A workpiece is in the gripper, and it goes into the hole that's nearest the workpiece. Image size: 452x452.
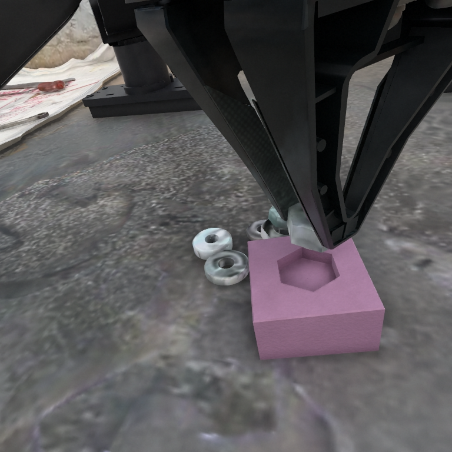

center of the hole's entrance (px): (307, 267)
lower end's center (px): (314, 234)
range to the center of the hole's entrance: 13.7 cm
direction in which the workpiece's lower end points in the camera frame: [0.06, 0.78, 0.62]
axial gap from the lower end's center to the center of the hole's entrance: 15.6 mm
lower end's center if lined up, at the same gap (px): (305, 237)
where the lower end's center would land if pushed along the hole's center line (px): (315, 264)
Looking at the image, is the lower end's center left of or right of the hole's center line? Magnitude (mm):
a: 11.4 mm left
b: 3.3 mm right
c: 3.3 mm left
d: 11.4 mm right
b
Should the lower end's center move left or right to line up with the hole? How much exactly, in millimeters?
left, 3.3 mm
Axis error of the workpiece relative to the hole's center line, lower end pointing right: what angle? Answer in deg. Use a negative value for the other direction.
-7
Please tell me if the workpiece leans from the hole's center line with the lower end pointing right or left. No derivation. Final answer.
left
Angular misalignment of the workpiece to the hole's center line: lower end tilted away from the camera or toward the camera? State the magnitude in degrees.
away, 1°
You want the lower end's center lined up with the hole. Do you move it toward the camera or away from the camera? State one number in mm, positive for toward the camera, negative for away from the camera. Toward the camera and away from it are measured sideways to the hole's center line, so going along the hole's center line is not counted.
1.7
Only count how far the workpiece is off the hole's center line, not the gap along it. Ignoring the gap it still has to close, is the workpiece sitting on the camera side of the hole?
No
